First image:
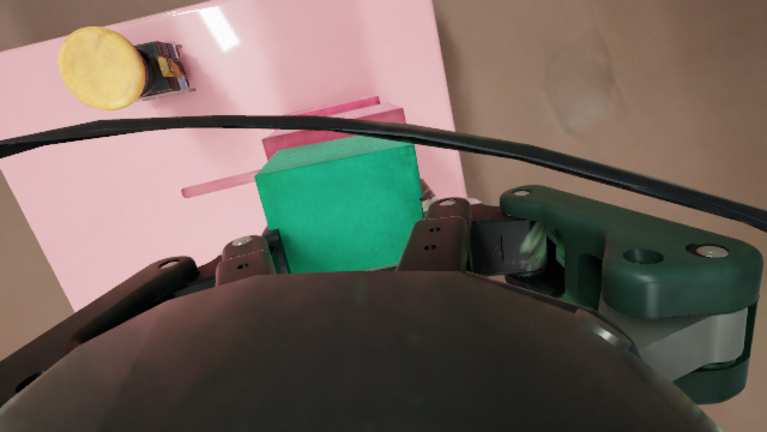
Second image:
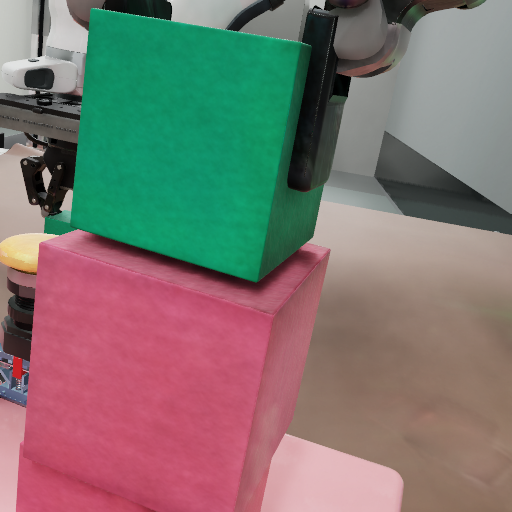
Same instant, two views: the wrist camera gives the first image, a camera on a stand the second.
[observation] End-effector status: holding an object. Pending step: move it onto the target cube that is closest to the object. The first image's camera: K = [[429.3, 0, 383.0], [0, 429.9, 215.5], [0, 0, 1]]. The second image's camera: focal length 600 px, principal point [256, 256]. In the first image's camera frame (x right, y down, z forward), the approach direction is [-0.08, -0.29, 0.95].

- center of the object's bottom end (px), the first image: [349, 195]
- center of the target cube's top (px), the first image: [349, 193]
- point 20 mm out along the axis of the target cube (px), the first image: [349, 206]
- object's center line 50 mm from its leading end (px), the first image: [351, 235]
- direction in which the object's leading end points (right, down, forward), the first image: [-0.09, -0.29, 0.95]
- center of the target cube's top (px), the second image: [201, 244]
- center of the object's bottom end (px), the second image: [202, 233]
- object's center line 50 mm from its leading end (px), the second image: [233, 37]
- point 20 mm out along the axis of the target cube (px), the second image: [212, 171]
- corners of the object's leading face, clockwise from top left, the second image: [68, 227], [165, 197], [314, 238], [256, 284]
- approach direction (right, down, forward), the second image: [-0.17, 0.94, 0.30]
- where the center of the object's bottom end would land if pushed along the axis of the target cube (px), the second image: [201, 244]
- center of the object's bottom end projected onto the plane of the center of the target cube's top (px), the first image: [349, 193]
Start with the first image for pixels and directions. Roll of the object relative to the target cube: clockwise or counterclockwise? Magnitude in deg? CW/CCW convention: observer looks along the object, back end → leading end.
clockwise, 2°
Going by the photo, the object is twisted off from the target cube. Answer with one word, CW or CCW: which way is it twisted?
CW
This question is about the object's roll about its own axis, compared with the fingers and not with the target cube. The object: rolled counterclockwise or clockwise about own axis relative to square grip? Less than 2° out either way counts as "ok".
ok
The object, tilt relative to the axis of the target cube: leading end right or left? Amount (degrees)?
left, 1°
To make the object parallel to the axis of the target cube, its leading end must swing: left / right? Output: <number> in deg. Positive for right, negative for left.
+1
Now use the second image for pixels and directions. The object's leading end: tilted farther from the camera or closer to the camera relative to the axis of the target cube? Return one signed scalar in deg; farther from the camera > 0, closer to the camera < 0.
0
